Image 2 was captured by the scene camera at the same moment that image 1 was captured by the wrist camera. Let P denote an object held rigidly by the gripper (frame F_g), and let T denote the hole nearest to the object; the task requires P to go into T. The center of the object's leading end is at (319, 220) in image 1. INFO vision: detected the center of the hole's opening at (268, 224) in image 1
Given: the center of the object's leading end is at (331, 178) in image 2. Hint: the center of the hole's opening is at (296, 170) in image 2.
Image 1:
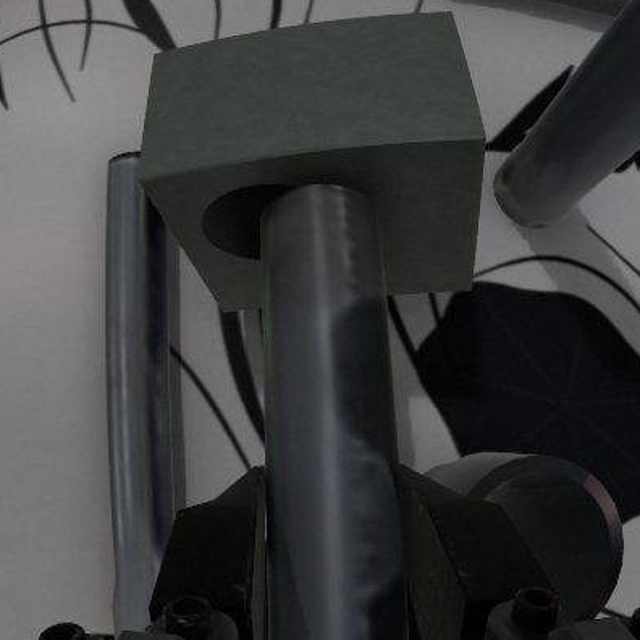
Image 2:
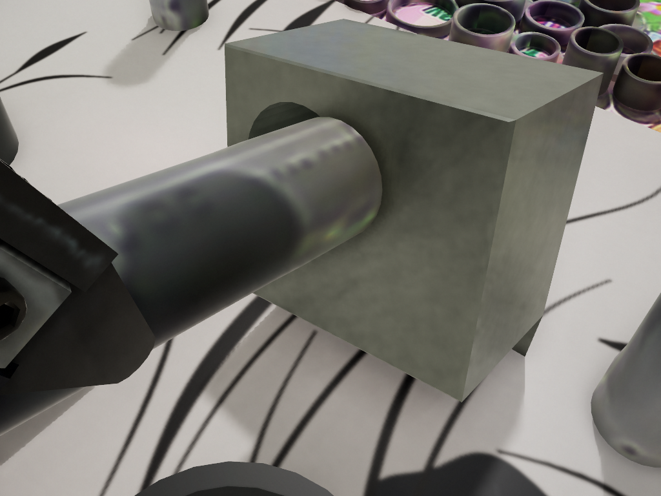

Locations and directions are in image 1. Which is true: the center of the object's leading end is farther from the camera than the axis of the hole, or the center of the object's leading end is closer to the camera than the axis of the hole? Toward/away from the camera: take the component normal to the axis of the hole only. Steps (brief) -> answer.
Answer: Image 1: leading end at (319, 220), hole at (268, 224)
Image 2: leading end at (331, 178), hole at (296, 170)
Let g be the gap along the axis, d the offset away from image 1's camera, and s the offset to the right in image 1
s ≈ 11.6 mm
In image 1 it looks -1.0 mm out along the axis: 0.8 g + 0.59 d - 0.03 s = -1.0
In image 2 it looks 4.5 mm across the axis (down is positive): 0.73 d + 0.69 s = 4.5
Solving: g = 2.7 mm, d = -4.8 mm
So: Closer

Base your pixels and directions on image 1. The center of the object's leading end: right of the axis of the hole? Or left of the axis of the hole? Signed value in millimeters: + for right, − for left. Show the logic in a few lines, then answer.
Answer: Leading end at (319, 220), hole at (268, 224)
Gap along the axis ≈ 2.6 mm
Pushed straight in, it lands at (318, 211)
Its miss has a component of 50.9 px right
Scale that way ≈ 4.4 px/mm
Offset = 50.9 / 4.4 = 11.6 mm
So: +11.6

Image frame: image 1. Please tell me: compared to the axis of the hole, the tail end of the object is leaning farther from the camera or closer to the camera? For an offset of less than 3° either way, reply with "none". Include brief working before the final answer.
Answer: If it were straight, the object would be seen about 53° from end-on
It's seen about 52° from end-on
Its tail end leans 53 - 52 = 1° closer to the camera, so its leading end points farther from the camera
So: none

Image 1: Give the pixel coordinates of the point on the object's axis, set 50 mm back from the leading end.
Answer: (330, 423)

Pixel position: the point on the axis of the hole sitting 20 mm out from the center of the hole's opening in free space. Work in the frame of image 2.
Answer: (232, 197)

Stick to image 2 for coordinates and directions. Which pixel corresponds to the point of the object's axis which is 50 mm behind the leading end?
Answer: (140, 263)

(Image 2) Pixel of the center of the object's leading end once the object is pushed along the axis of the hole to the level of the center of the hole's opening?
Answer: (339, 174)
